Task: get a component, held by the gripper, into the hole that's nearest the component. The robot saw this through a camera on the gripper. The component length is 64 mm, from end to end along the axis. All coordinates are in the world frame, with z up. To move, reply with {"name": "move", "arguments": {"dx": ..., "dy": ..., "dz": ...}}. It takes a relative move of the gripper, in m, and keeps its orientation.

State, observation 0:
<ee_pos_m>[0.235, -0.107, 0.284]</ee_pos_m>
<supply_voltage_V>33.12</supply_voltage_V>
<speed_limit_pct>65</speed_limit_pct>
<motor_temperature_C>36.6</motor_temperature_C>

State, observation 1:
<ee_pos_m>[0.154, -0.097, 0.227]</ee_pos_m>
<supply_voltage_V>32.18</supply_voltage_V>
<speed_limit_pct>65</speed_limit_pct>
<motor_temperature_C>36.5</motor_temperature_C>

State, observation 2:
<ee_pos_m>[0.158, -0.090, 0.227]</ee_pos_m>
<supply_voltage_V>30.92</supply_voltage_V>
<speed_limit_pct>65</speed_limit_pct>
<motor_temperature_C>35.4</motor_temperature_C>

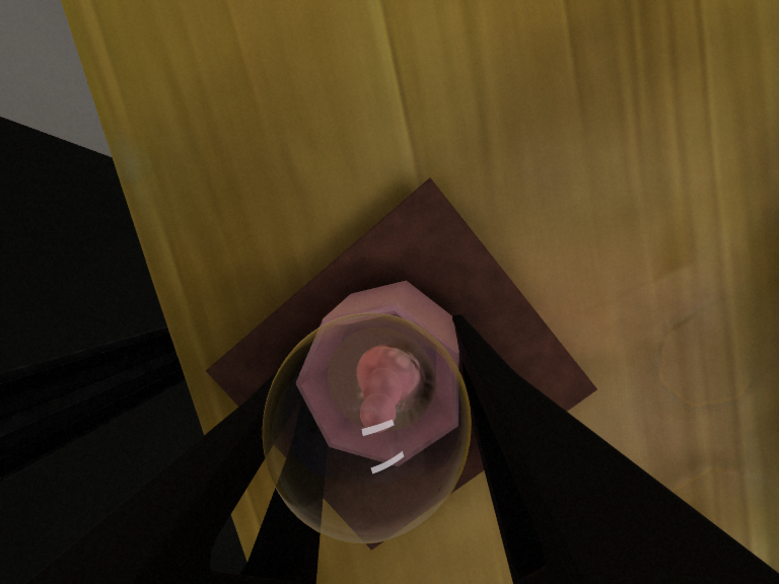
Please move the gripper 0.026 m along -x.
{"name": "move", "arguments": {"dx": -0.026, "dy": 0.000, "dz": 0.000}}
